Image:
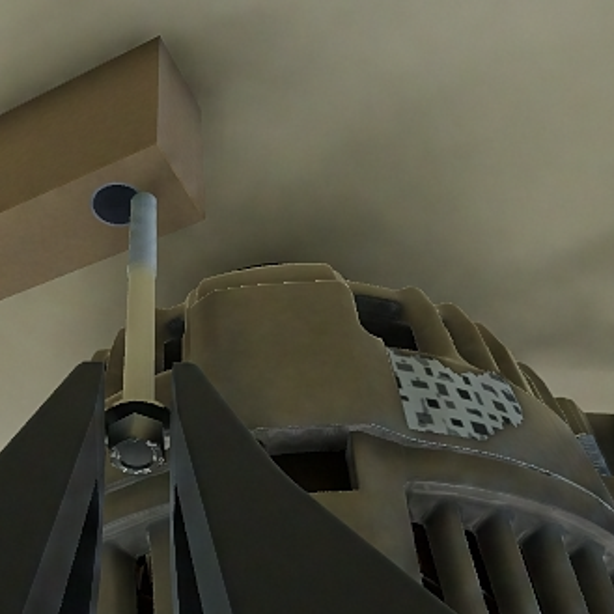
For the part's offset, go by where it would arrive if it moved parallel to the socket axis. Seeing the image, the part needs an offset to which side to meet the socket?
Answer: The left

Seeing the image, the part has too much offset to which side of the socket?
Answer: The right

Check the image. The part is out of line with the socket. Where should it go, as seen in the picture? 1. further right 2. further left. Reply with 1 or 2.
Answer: 2

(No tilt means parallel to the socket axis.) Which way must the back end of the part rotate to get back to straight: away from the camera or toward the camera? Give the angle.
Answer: Away from the camera, 8.2°

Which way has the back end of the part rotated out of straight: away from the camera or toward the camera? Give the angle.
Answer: Toward the camera, 8.2°

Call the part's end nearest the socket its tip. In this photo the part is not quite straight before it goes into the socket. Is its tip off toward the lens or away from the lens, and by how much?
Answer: Away from the lens, 8.2°

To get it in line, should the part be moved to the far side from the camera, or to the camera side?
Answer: To the far side from the camera, 2 mm.

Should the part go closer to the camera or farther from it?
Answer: Farther

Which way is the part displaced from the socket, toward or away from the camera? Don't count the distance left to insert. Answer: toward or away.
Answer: toward
